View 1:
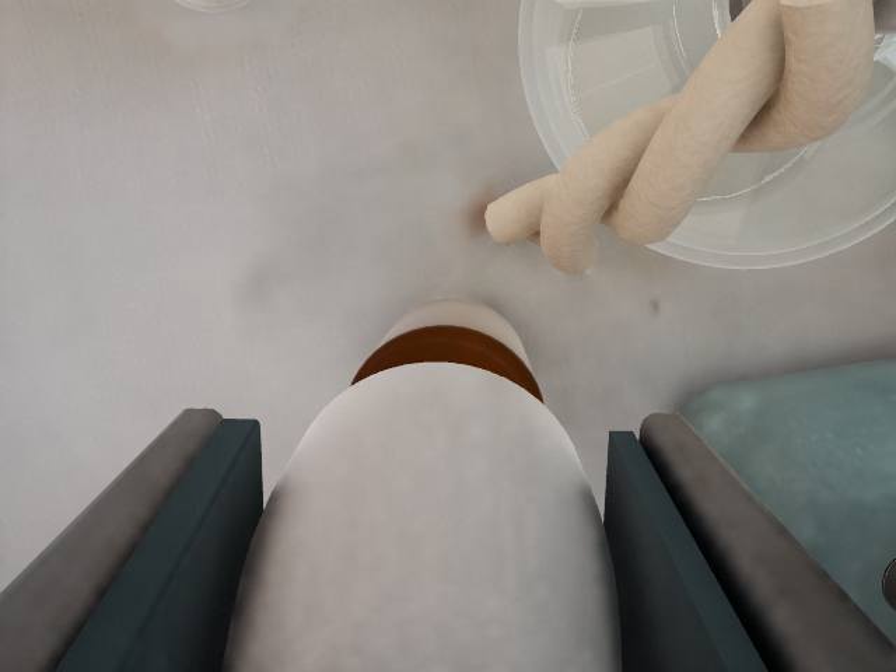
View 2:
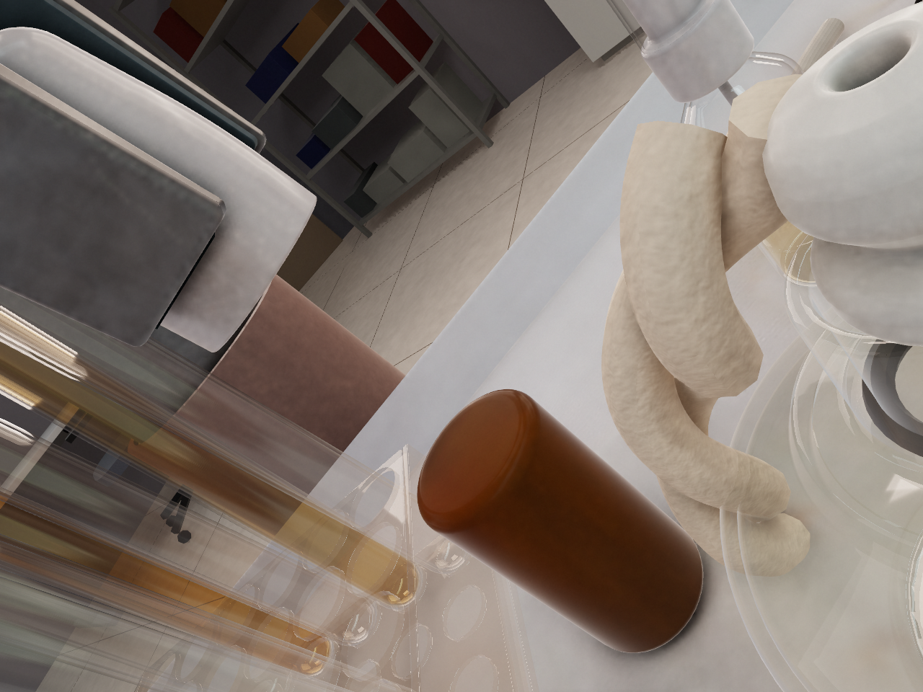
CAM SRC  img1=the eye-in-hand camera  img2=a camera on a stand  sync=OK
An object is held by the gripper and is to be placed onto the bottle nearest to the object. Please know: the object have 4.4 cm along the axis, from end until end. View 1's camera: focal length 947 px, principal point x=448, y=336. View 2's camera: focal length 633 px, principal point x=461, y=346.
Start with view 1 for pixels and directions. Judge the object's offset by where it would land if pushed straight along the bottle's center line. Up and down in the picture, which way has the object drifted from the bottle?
Up

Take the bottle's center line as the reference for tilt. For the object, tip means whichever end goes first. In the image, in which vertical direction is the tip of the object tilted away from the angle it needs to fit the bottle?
Up

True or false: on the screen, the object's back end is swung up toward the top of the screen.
False

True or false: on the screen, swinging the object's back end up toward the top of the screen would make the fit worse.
False
